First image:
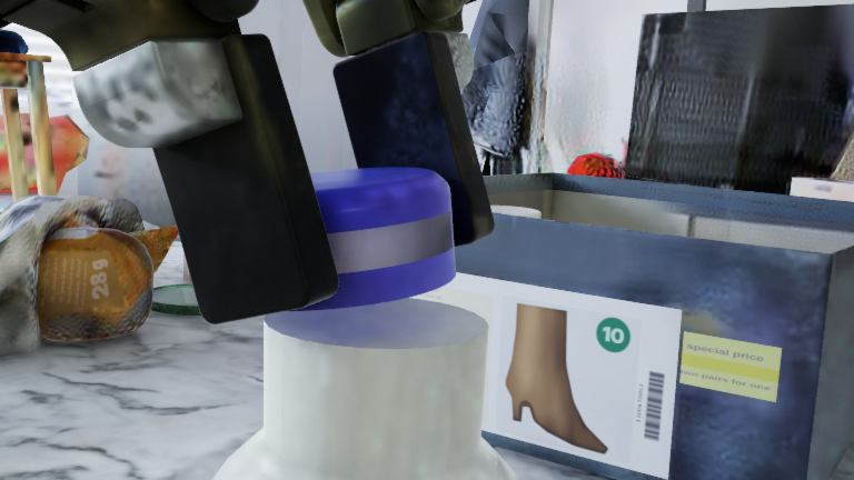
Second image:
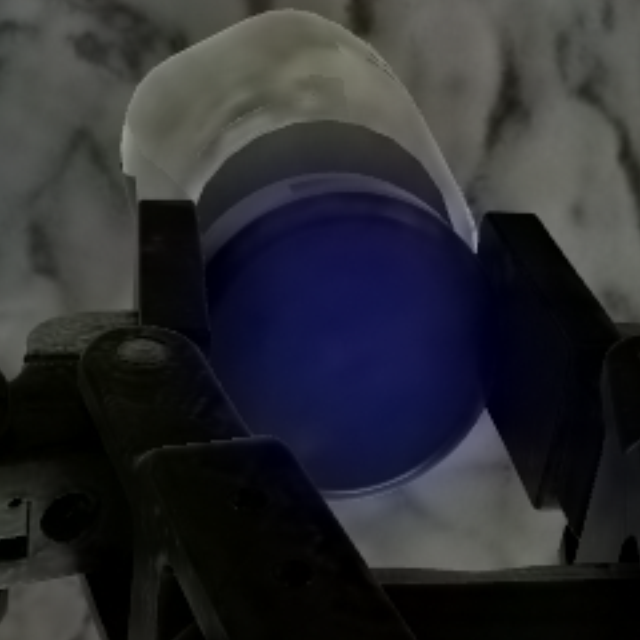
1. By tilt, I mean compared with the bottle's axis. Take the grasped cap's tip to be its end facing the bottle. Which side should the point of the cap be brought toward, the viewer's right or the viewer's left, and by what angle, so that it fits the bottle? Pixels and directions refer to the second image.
The viewer's right, 5°

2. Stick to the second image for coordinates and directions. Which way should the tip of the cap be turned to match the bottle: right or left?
Right

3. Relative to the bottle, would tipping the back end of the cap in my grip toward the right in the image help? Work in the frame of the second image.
No

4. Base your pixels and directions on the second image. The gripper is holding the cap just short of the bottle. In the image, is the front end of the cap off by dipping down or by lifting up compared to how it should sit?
up

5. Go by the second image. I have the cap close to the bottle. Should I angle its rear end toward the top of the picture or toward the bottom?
Top

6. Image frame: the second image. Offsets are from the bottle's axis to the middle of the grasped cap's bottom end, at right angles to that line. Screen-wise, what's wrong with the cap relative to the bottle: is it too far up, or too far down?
It's too far down on the screen.

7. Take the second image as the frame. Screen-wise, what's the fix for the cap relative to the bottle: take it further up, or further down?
Take it further up on the screen.

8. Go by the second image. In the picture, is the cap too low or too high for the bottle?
It's too low in the picture.
